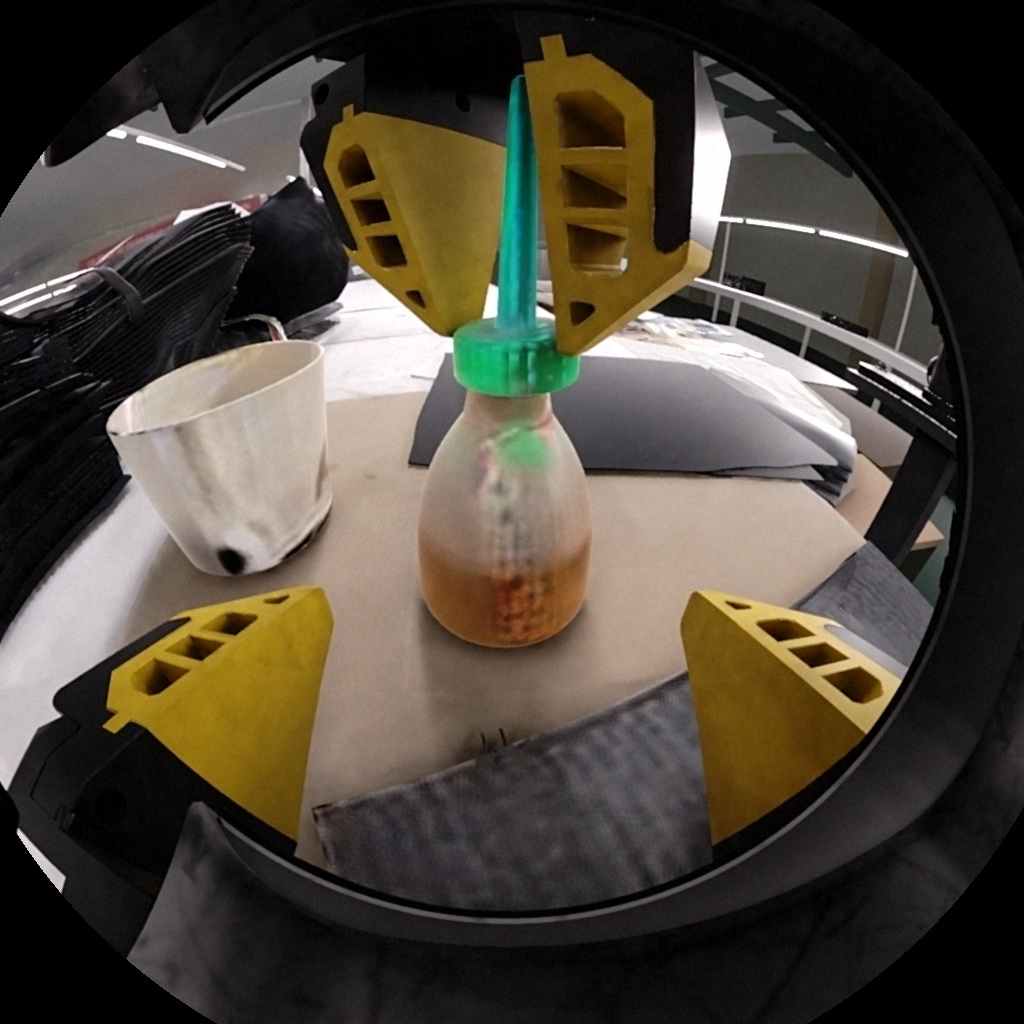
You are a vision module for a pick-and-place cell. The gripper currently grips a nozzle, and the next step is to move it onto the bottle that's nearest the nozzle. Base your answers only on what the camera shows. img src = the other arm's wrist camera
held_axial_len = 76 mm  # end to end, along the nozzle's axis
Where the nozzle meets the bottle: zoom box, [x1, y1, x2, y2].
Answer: [180, 0, 720, 540]
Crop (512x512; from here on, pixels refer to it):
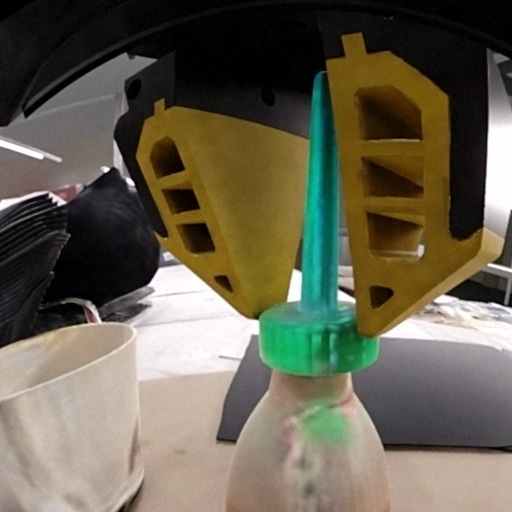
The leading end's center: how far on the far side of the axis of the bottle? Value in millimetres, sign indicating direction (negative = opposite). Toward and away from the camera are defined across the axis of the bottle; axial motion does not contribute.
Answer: -14.7
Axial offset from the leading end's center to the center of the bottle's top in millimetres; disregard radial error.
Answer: 8.6 mm
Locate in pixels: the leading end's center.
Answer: [319, 353]
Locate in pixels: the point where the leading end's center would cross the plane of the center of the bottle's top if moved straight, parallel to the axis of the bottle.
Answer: [317, 382]
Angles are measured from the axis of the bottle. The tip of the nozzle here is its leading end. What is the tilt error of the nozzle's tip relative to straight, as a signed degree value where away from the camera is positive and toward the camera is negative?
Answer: +3°
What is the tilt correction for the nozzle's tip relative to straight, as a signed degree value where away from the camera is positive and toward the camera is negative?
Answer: -3°
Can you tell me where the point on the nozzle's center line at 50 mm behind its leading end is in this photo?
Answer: [316, 168]
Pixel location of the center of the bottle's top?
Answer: [311, 365]
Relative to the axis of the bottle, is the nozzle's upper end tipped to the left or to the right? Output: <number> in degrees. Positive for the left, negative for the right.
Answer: 3
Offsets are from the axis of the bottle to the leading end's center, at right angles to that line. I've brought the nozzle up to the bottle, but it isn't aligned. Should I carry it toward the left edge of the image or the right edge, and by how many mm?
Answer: The left edge, 2.0 mm
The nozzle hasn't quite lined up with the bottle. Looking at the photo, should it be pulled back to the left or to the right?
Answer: It should be pulled back to the left.
